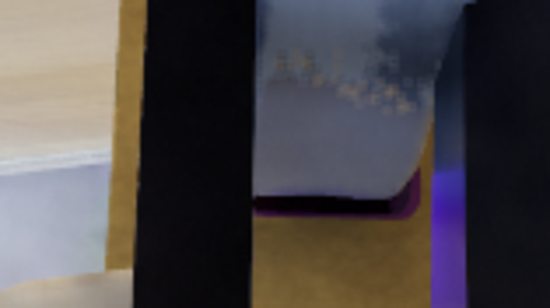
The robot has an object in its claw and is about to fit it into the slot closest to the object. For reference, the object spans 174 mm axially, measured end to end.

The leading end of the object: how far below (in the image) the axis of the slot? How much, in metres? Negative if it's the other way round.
+0.0025
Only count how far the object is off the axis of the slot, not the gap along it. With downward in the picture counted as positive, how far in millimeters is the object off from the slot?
+2.5 mm
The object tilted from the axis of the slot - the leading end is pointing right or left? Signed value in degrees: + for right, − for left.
-1
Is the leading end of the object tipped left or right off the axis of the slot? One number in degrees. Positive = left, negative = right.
+1
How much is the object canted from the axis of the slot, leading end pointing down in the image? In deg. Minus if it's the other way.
+5
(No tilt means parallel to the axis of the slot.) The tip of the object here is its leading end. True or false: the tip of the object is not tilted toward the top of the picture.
True
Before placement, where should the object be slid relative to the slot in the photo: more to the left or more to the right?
It should be slid more to the left.
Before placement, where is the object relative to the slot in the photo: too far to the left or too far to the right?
It's too far to the right.
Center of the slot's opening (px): (303, 164)
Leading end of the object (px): (318, 185)
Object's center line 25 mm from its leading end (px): (329, 127)
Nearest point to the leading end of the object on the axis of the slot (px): (304, 162)
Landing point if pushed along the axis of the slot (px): (317, 186)
